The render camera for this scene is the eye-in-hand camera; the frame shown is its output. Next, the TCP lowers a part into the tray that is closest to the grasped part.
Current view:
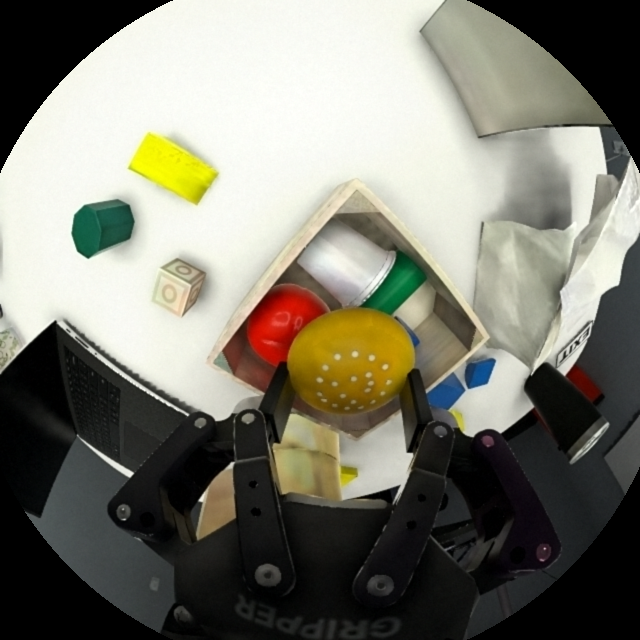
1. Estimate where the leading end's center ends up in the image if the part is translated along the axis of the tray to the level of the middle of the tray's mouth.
(348, 351)

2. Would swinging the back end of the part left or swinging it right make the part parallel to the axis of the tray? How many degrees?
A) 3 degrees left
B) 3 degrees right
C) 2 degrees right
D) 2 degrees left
C

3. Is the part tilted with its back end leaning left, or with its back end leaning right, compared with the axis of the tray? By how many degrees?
Left, 2 degrees

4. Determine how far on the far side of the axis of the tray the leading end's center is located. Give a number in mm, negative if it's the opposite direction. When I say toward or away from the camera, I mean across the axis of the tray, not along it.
-3.4

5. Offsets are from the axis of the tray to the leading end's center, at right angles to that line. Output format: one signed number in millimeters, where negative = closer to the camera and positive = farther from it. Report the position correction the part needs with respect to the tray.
3.4

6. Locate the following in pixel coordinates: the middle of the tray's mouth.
(359, 353)

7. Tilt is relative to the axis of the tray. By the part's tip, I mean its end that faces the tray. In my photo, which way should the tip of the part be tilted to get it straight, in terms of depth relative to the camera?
Away from the camera

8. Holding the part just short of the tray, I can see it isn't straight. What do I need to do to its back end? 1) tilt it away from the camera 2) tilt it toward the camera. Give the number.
2

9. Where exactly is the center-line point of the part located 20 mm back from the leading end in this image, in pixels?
(356, 387)

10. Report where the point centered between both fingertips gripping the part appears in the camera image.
(348, 374)

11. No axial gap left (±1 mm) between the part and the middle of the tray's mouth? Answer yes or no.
No

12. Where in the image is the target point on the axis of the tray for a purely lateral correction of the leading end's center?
(361, 361)

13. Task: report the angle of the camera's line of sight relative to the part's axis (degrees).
43 degrees

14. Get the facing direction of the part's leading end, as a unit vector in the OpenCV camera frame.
[-0.03, -0.54, 0.84]
